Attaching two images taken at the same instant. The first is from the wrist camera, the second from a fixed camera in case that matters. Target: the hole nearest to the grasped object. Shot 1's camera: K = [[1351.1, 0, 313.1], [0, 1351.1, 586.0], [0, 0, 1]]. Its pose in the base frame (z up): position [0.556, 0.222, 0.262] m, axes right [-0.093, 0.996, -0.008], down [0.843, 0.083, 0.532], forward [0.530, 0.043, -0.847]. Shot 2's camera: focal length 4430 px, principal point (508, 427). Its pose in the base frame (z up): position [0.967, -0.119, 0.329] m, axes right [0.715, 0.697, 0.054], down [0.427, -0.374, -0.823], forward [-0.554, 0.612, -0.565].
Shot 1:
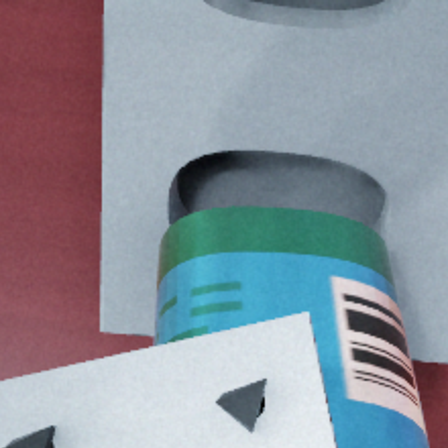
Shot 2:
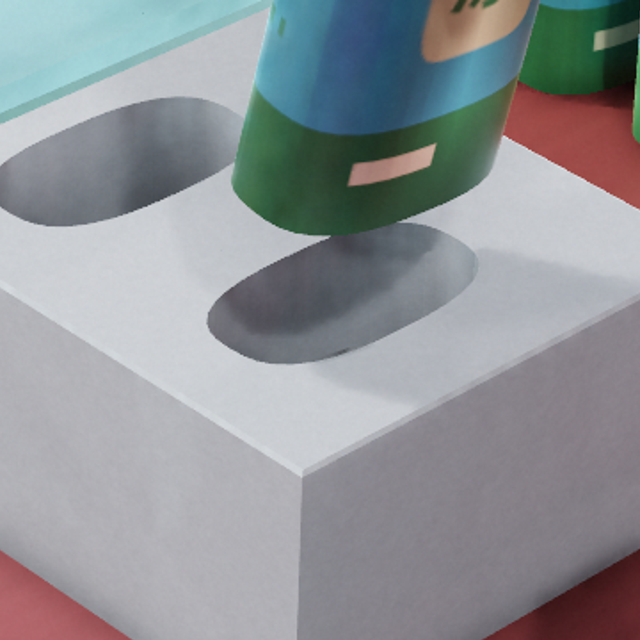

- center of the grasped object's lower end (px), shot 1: (274, 265)
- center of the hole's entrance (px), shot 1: (279, 214)
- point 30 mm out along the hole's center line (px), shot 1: (273, 270)
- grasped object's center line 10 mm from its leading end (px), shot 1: (277, 295)
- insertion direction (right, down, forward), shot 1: [0.01, -0.53, 0.85]
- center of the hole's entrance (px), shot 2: (344, 291)
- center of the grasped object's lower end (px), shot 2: (365, 167)
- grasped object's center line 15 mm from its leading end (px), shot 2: (390, 69)
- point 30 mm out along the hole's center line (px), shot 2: (352, 88)
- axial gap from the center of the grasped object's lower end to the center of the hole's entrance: 19.7 mm
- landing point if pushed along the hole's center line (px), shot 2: (359, 300)
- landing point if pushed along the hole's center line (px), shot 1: (278, 229)

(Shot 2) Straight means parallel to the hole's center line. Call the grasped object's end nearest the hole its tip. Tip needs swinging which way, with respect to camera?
Toward the camera.

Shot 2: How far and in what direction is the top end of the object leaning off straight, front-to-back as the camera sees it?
3° toward the camera

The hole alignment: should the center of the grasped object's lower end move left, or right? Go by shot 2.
left

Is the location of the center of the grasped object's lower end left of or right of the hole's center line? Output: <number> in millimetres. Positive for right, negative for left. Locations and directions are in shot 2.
2.0

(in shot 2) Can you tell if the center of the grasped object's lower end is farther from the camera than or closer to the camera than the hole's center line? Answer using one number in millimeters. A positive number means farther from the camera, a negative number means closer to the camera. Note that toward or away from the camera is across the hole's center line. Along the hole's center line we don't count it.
-1.9

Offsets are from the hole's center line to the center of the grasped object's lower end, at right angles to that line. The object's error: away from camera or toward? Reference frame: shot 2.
Toward the camera.

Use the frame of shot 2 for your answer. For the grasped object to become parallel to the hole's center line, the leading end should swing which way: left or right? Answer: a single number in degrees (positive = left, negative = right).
-10

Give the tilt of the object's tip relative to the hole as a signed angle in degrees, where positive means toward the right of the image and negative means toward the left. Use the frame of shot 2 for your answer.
-10°
